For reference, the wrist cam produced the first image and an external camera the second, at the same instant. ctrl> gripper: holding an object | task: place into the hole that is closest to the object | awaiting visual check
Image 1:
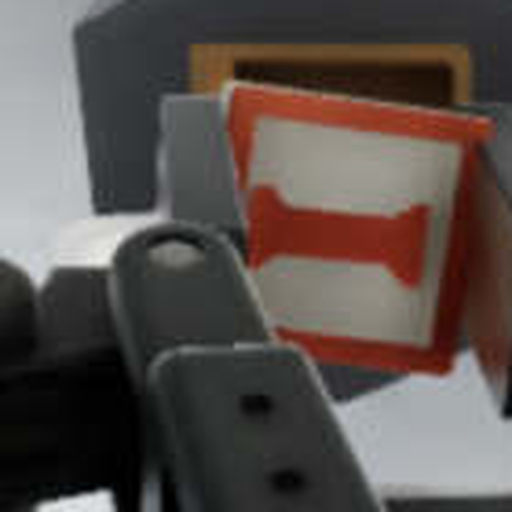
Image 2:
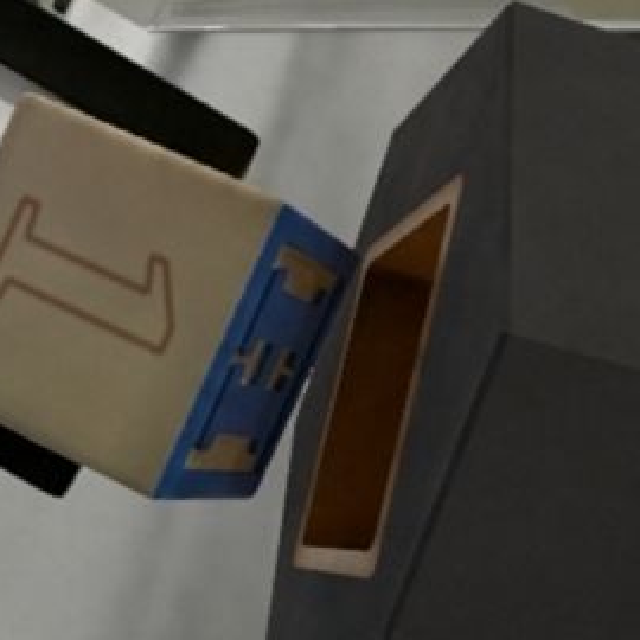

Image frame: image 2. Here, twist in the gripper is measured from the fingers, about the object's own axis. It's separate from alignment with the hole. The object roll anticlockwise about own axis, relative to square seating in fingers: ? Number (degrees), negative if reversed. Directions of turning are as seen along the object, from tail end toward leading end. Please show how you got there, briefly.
Across its leading end, its midline runs from (209, 504) to (332, 229)
Square in the fingers, that would run from (203, 503) to (336, 234)
So it's rolled about 7° clockwise
Answer: -7
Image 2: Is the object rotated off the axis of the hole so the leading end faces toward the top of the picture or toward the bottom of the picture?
Down
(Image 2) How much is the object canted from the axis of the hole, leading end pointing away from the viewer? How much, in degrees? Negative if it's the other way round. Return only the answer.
-26
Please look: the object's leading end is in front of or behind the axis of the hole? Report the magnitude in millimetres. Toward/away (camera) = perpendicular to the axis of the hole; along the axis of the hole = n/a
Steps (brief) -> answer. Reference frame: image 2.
Image 2: leading end at (270, 367), hole at (369, 389)
Image 1: leading end at (318, 207), hole at (331, 171)
Let g be the gap along the axis, d the offset away from image 2's camera, and s the offset downward in image 2
s ≈ 0.5 mm
In image 2 it looks 10.3 mm out along the axis: 0.98 g + 0.21 d = 10.3
In image 1 it looks 5.1 mm out along the axis: 0.47 g - 0.88 d + 0.08 s = 5.1
Solving: g = 10.5 mm, d = -0.1 mm
Answer: 0.1 mm in front
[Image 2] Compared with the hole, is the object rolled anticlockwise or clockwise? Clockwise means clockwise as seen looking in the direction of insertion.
Clockwise
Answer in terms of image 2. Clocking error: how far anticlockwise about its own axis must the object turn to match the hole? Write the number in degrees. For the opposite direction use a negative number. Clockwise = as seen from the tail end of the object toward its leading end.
10
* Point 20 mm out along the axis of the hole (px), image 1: (312, 243)
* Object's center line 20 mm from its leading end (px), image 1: (334, 221)
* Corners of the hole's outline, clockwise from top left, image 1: (204, 59), (452, 61), (452, 276), (220, 269)
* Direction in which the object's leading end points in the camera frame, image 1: [0.04, 0.06, 1.00]
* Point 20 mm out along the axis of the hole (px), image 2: (181, 338)
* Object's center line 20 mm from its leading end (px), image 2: (107, 292)
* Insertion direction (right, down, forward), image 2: [0.95, 0.26, 0.17]
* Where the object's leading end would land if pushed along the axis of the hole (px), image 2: (368, 393)
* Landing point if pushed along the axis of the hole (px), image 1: (328, 171)
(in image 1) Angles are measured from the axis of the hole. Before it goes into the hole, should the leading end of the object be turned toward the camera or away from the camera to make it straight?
toward
